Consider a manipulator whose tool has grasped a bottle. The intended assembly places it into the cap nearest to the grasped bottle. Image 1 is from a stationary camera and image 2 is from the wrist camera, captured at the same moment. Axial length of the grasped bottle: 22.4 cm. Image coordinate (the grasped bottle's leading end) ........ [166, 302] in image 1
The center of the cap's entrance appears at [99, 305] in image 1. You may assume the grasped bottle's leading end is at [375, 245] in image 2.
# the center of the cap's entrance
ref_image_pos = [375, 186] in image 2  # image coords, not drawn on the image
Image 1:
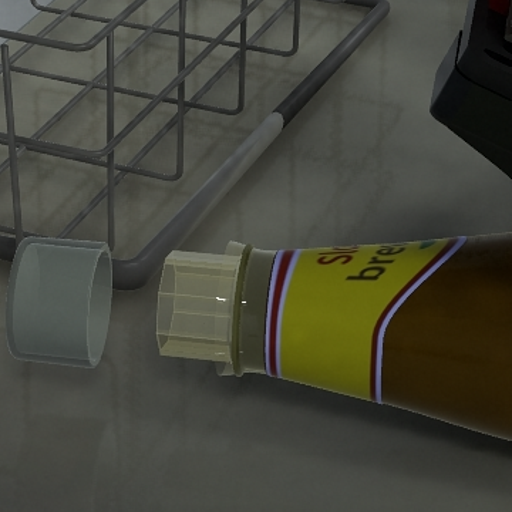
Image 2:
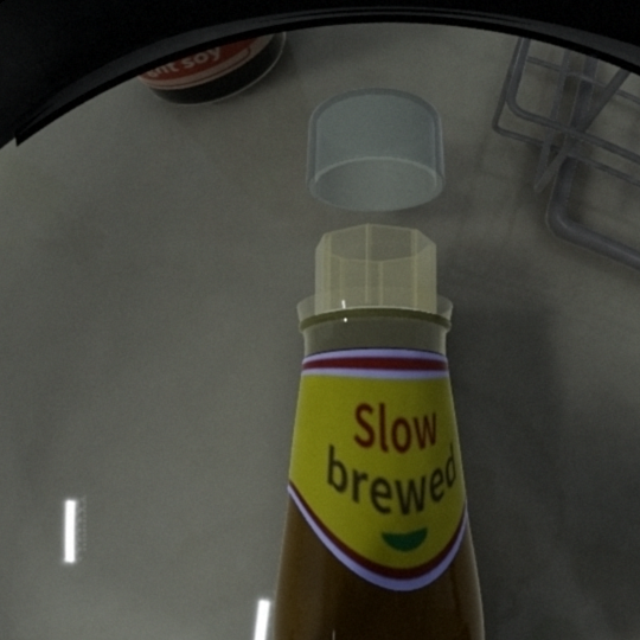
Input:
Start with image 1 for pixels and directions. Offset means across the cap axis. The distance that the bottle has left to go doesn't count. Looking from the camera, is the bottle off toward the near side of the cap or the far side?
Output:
Near side

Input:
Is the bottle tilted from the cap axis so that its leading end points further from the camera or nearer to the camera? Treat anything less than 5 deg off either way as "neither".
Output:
neither

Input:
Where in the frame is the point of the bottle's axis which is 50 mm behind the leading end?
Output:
[367, 321]

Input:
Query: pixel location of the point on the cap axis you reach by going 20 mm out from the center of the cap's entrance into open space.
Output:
[178, 313]

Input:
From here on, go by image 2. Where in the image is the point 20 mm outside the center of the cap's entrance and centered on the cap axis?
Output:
[376, 260]

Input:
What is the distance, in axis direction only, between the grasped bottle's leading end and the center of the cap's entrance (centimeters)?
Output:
1.7 cm

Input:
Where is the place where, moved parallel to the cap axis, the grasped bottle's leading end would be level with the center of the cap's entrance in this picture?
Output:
[374, 181]

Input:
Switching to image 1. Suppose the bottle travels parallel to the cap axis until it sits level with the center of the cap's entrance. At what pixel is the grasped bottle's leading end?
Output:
[99, 295]
